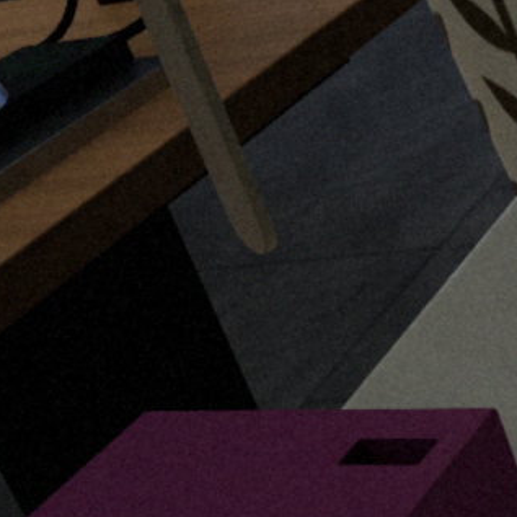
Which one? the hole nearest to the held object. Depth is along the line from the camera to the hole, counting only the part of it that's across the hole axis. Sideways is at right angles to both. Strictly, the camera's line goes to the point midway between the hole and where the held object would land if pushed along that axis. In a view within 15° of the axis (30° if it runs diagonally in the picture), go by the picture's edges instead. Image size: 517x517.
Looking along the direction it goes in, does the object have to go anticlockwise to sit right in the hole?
Yes
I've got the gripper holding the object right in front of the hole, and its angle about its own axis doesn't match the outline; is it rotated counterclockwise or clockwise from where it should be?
It's rotated 26° clockwise from where it should be.
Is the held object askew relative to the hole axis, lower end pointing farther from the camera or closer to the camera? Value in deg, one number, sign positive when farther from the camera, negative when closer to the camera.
0
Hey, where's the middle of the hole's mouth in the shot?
(387, 451)
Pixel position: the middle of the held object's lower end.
(263, 251)
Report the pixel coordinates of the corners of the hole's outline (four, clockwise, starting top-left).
(359, 438), (440, 438), (417, 465), (335, 465)
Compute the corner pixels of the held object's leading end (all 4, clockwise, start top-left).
(243, 249), (255, 243), (283, 252), (271, 259)
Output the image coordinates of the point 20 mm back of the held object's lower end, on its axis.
(180, 57)
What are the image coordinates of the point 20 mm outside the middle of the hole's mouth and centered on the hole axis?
(321, 286)
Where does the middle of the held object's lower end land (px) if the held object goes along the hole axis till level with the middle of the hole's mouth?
(353, 465)
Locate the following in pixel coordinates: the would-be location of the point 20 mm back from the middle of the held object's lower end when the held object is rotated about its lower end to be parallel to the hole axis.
(181, 56)
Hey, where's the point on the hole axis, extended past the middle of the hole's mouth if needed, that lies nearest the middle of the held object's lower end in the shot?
(301, 237)
